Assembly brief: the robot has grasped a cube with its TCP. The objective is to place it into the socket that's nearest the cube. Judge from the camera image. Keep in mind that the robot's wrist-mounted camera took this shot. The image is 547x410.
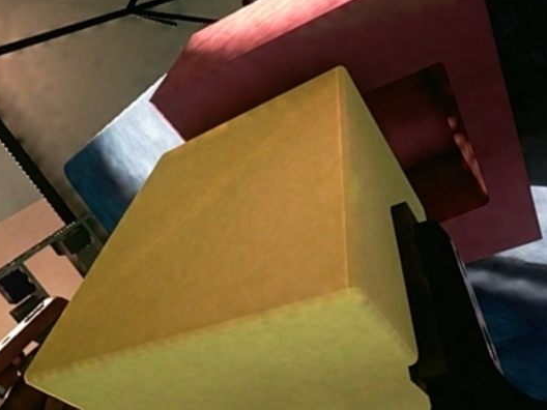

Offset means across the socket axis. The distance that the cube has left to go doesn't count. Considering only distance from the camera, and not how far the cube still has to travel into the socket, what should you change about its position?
Move it farther from the camera

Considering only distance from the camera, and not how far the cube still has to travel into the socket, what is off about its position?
It is too close to the camera

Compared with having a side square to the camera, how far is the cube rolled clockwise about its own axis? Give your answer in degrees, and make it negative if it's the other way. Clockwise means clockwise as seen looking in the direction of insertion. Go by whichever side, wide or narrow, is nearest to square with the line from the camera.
-34

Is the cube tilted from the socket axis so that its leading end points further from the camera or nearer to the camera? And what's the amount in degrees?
0°

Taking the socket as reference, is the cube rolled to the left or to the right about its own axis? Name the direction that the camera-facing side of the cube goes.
Left

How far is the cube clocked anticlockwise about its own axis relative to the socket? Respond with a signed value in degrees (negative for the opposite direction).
2

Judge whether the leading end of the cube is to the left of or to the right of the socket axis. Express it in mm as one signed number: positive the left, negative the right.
29.0

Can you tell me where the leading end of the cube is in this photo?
[297, 184]

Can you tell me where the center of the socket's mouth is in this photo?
[374, 180]

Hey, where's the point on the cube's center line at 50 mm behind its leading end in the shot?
[286, 322]

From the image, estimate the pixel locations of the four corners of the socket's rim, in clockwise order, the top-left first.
[237, 148], [442, 59], [491, 207], [328, 263]

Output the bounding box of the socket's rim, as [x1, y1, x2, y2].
[237, 59, 491, 263]

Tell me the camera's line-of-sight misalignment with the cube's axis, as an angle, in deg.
44°

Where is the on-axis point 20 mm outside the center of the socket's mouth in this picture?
[385, 221]

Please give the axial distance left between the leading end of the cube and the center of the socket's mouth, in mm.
2.5 mm

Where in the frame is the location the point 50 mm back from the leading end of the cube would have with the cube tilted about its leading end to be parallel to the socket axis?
[297, 321]

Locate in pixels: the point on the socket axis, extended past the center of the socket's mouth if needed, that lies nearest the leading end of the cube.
[375, 184]
